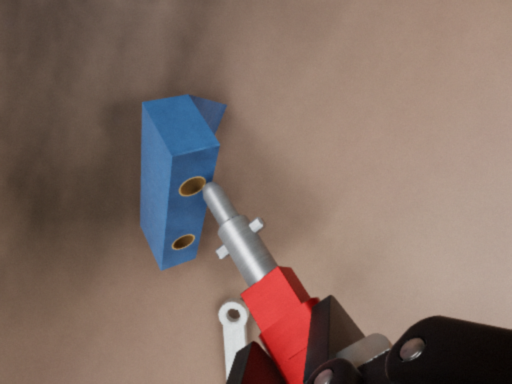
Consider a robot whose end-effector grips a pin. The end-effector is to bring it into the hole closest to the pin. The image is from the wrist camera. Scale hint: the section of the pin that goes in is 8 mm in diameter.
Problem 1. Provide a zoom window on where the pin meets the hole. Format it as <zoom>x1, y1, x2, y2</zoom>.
<zoom>160, 150, 260, 250</zoom>
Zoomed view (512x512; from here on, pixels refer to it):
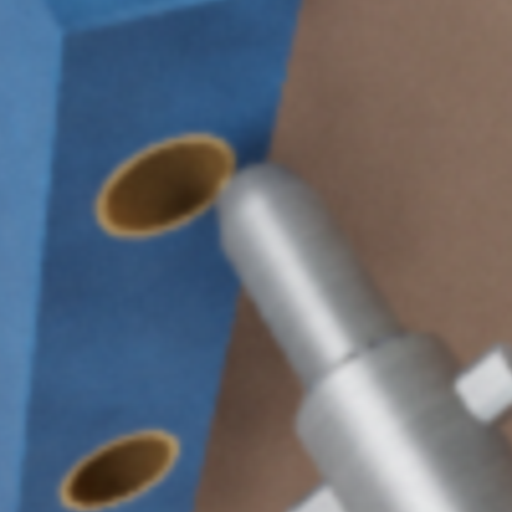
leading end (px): (249, 184)
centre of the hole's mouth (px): (166, 187)
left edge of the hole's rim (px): (108, 219)
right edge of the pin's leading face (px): (289, 161)
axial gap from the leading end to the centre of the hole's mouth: 3.1 mm
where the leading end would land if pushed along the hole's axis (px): (231, 153)
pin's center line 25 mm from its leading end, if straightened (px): (410, 460)
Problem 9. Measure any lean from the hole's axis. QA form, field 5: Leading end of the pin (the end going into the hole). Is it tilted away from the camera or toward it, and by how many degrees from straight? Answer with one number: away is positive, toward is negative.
-4°
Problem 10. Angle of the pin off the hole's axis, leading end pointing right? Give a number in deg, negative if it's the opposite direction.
-1
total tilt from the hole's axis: 4°
